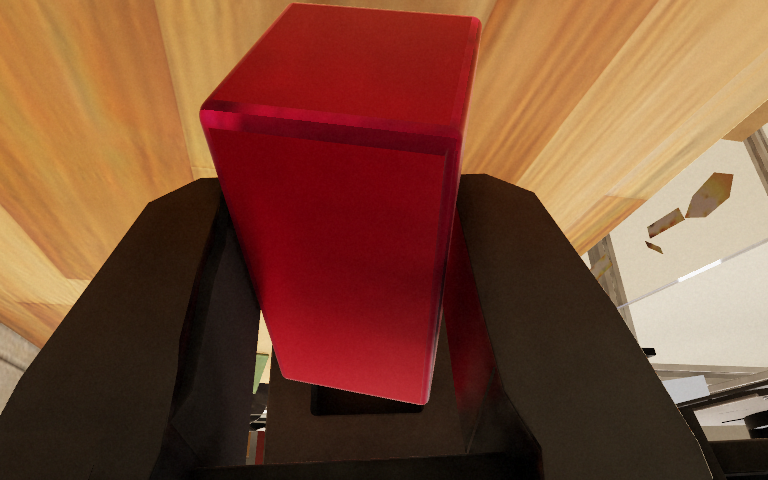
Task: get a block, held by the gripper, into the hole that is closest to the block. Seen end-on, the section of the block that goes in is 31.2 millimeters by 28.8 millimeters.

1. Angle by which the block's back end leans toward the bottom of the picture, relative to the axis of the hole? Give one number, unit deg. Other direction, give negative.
-15

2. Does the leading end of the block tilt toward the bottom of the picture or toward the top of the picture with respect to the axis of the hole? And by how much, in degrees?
Down, 15°

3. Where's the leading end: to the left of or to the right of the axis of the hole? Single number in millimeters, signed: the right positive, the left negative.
+2.6

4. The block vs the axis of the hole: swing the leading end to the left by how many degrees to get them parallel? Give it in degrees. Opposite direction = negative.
0

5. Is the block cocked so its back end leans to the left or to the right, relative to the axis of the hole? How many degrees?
0°

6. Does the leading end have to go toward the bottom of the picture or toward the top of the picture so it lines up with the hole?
Up

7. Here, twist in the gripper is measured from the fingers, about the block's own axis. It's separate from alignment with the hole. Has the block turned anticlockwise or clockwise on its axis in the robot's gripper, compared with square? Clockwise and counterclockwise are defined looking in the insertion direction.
Clockwise

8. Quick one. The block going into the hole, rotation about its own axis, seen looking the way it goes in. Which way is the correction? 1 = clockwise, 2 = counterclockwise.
2

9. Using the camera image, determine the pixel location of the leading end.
(370, 327)

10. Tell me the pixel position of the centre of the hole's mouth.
(366, 353)

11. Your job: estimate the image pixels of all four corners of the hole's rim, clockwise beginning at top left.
(314, 299), (417, 296), (424, 412), (310, 415)

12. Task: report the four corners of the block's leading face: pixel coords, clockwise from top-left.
(326, 262), (447, 281), (427, 409), (281, 380)

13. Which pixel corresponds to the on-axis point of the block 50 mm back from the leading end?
(360, 126)

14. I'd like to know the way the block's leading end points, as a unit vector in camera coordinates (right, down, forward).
[0.01, 0.68, 0.73]

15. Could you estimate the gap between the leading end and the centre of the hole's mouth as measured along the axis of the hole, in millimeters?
34.1 mm

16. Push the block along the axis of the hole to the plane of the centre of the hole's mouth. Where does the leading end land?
(375, 366)

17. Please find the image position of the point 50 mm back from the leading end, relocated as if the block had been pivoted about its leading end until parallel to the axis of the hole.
(354, 201)
